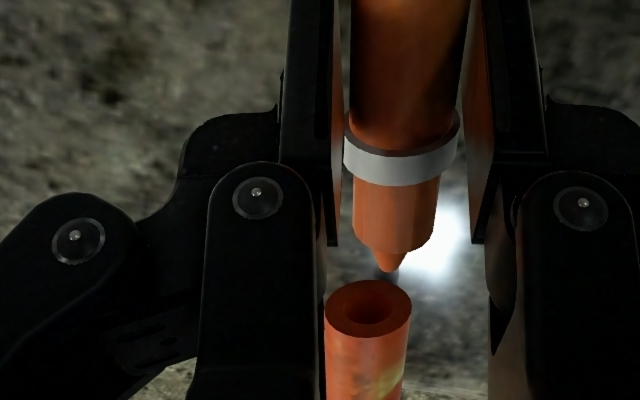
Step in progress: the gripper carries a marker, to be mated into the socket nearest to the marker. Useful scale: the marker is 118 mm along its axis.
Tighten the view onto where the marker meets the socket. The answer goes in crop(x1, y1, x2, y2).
crop(230, 60, 570, 400)
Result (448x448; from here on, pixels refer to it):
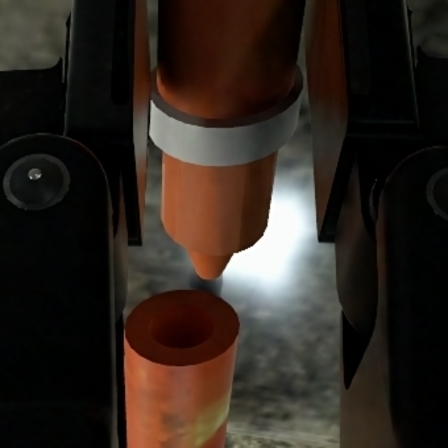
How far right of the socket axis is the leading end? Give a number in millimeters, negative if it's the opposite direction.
+3.8
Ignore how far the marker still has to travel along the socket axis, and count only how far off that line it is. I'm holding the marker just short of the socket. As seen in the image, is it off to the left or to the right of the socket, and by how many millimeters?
To the right, 3.8 mm
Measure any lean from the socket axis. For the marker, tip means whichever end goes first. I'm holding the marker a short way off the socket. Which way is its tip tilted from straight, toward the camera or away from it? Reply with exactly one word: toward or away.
away
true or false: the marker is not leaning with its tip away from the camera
false
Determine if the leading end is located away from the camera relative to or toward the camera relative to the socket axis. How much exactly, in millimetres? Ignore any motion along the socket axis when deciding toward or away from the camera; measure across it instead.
toward, 3.0 mm
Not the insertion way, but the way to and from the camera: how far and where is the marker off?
3.0 mm too close to the camera
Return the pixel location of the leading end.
(209, 270)
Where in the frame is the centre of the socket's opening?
(182, 326)
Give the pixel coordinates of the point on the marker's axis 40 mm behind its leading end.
(227, 54)
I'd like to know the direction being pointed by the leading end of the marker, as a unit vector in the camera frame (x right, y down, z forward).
[0.02, 0.73, 0.68]
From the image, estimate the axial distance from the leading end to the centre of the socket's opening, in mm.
15.2 mm
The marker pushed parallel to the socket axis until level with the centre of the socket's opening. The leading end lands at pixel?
(204, 341)
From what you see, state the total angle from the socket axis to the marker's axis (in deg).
8°
